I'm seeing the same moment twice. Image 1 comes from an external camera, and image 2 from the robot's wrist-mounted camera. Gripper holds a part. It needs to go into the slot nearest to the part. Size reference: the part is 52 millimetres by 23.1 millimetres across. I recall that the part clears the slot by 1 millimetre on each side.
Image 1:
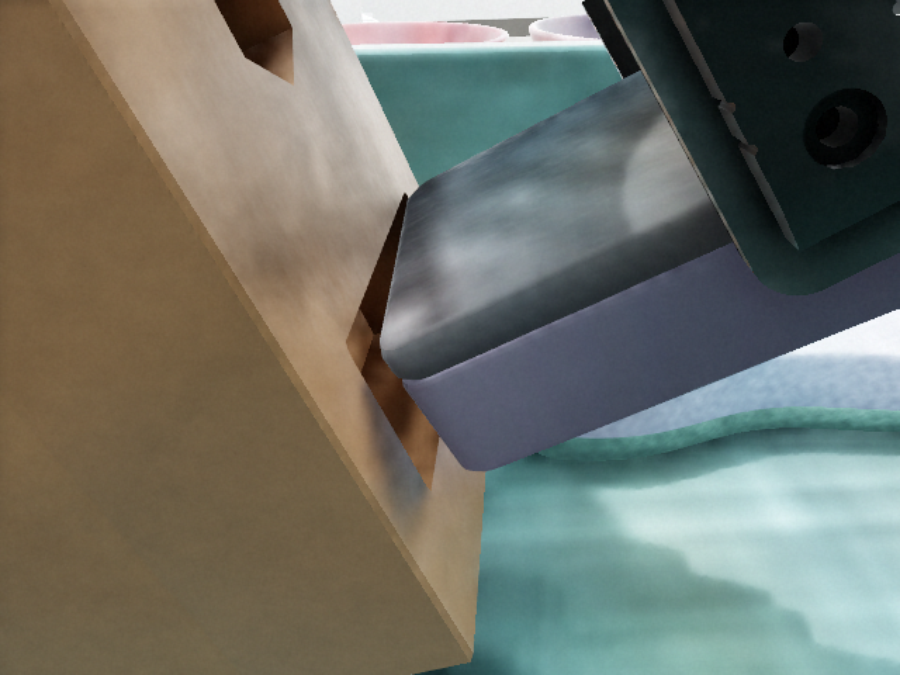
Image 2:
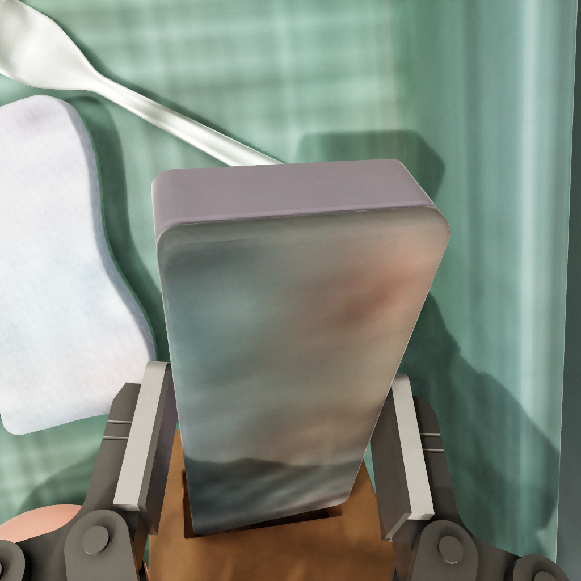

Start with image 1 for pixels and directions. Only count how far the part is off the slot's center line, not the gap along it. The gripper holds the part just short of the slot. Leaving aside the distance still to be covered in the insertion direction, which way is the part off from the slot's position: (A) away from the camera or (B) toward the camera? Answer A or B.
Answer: B
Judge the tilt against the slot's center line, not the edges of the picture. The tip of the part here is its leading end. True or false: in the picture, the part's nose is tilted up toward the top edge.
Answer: False
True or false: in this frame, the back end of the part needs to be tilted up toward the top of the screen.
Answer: False
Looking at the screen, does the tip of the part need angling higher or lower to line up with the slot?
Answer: Higher
